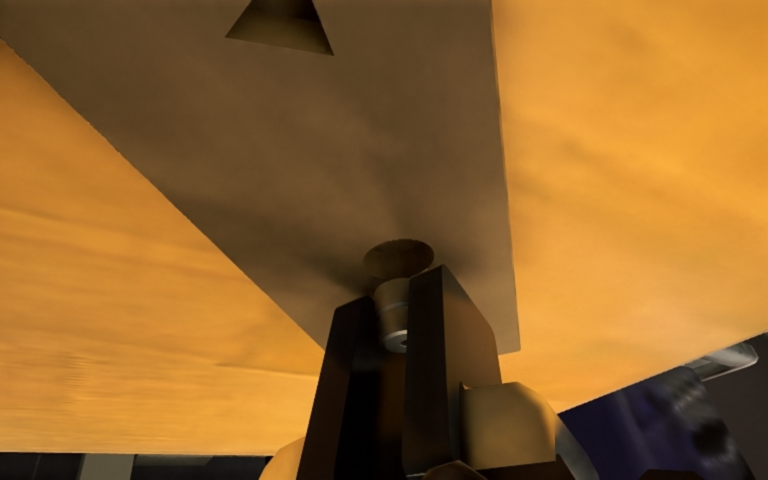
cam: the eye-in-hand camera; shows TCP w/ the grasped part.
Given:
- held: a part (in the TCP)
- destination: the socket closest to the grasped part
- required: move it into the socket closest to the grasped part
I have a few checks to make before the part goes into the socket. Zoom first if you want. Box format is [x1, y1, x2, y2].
[290, 190, 460, 360]
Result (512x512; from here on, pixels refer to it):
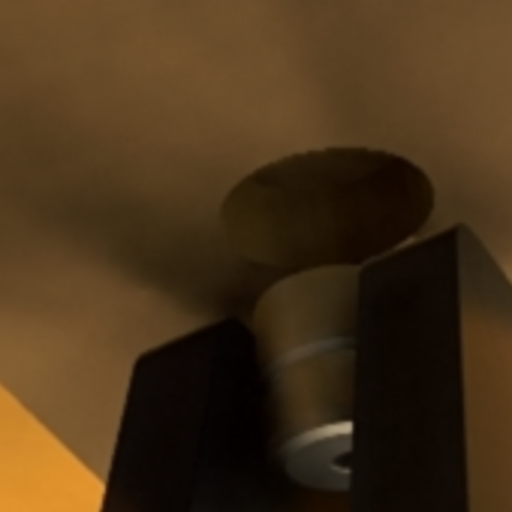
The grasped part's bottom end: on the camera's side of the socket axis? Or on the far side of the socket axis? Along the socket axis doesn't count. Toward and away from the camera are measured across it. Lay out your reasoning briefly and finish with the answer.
Leading end at [333, 304], socket at [326, 212]
Gap along the axis ≈ 3.9 mm
Pushed straight in, it lands at [326, 253]
Its miss has a component of 40.7 px away from the camera
Scale that way ≈ 8.12 px/mm
Offset = 40.7 / 8.12 = 5.0 mm
=> Far side
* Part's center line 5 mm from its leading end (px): [342, 373]
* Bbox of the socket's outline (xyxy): [218, 147, 434, 268]
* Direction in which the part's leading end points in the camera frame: [-0.09, -0.80, 0.59]
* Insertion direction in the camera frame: [-0.11, -0.81, 0.58]
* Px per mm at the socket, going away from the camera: 8.5
